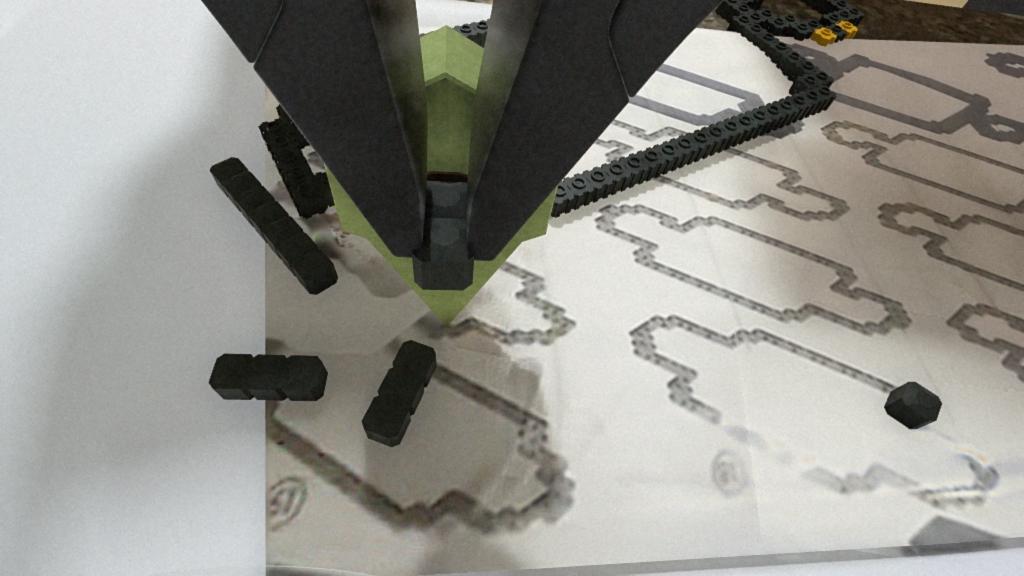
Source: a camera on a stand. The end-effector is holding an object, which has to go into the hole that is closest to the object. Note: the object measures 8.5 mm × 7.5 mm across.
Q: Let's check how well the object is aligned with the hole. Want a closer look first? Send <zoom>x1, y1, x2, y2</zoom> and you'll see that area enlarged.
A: <zoom>310, 50, 610, 350</zoom>
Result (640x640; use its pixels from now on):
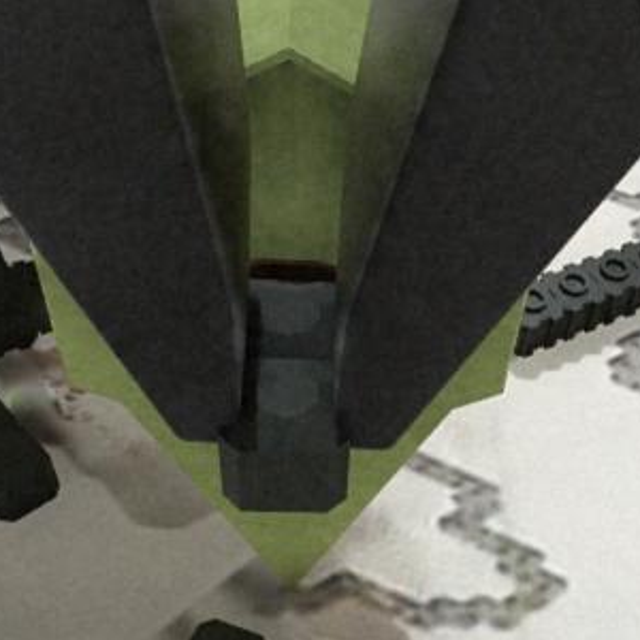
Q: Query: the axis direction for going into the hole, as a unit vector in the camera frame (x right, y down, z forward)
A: [-0.06, -0.83, 0.55]
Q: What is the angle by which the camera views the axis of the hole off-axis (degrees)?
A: 46 degrees
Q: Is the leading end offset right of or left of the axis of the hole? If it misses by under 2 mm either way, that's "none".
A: none
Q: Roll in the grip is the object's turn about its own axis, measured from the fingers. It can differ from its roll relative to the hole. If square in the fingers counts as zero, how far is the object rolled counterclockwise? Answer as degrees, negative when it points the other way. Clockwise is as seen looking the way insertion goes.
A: 2
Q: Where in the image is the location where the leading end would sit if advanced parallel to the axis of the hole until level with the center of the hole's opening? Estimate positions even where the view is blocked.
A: x=292, y=234
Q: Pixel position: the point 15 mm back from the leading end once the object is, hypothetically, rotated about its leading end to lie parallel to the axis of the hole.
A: x=288, y=476
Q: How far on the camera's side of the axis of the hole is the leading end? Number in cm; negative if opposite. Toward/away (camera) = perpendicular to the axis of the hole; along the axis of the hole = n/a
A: 0.74
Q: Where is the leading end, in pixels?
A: x=291, y=310
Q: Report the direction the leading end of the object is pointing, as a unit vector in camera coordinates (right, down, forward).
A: [-0.05, -0.81, 0.59]
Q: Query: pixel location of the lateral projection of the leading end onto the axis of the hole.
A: x=288, y=375
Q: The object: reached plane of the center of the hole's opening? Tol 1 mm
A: no
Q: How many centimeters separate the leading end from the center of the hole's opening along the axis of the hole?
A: 0.80 cm
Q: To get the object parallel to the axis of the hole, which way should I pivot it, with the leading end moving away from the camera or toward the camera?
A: toward
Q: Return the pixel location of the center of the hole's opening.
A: x=289, y=302
